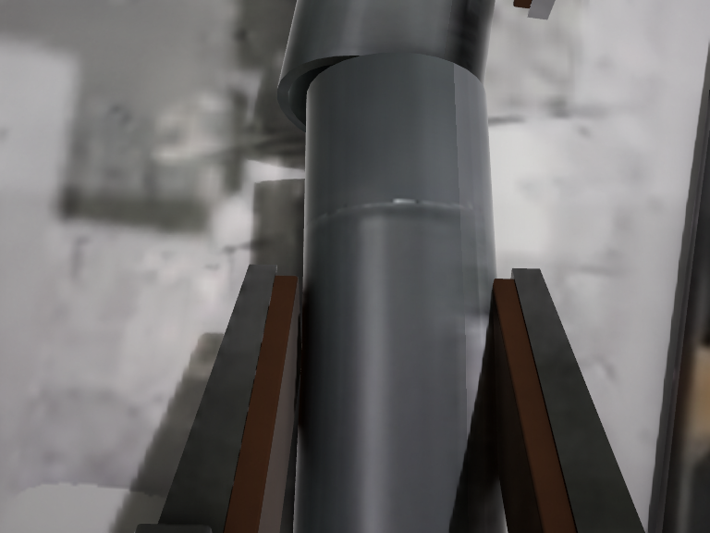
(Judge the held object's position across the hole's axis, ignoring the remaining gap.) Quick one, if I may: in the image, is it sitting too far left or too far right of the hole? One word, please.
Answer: right

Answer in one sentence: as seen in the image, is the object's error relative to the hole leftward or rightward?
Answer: Its error is rightward.

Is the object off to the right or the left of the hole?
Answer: It's off to the right.

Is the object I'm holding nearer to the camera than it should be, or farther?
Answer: It's nearer than it should be.

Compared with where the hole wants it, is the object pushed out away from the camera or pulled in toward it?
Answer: Pulled in

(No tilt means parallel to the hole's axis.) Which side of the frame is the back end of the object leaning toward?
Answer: Right

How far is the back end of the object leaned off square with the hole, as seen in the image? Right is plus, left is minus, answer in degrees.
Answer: 8°
